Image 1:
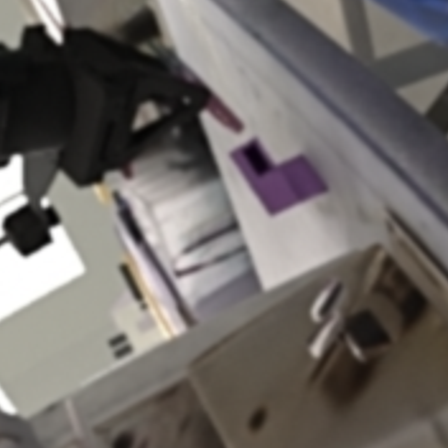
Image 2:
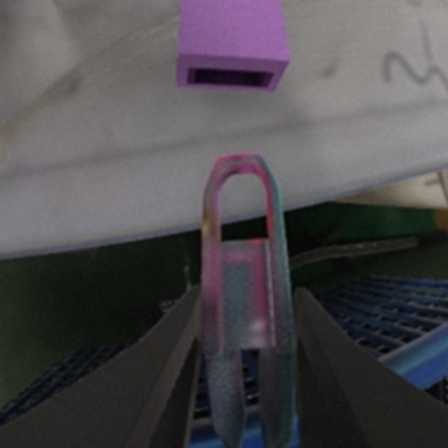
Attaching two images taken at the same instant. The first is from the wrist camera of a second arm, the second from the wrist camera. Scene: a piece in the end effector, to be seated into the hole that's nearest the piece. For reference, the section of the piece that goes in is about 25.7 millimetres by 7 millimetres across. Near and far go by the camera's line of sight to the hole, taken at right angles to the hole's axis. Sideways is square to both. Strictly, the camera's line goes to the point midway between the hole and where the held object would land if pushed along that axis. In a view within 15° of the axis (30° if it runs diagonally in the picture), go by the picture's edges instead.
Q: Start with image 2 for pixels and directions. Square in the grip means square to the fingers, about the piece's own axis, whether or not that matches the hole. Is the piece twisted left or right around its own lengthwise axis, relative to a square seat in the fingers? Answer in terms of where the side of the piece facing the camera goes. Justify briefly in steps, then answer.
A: Across its leading end, its midline runs from (217, 160) to (263, 155)
Square in the fingers, that would run from (217, 159) to (263, 157)
So it's rolled about 7° left
So: left
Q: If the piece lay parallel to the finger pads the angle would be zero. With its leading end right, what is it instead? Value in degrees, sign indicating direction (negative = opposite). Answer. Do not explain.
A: -4
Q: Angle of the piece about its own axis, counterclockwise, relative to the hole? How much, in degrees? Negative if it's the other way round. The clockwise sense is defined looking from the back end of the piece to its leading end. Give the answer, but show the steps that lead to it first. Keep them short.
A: Across its leading end, its midline runs from (217, 160) to (263, 155)
Matched to the hole, that would run from (217, 156) to (262, 159)
So it's rolled about 18° counterclockwise
So: +18
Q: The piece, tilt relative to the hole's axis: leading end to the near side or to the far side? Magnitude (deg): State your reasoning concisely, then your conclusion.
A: If it were straight, the piece would be seen about 68° from end-on
It's seen about 61° from end-on
Its back end leans 68 - 61 = 7° to the near side, so its leading end points to the far side
So: far side, 7 degrees
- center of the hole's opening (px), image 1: (256, 159)
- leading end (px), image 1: (235, 127)
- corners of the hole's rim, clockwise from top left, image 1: (242, 151), (254, 144), (270, 167), (258, 174)
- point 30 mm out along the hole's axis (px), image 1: (240, 133)
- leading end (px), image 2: (240, 158)
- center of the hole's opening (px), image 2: (230, 77)
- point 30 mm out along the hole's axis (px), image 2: (233, 145)
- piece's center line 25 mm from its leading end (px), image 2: (243, 223)
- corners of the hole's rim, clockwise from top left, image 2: (195, 69), (267, 73), (261, 86), (193, 82)
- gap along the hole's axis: 35.0 mm
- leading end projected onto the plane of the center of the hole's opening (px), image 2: (235, 77)
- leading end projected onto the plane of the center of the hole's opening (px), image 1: (255, 157)
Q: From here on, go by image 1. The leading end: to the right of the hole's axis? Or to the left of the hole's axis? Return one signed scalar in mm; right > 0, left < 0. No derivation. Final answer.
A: -0.2
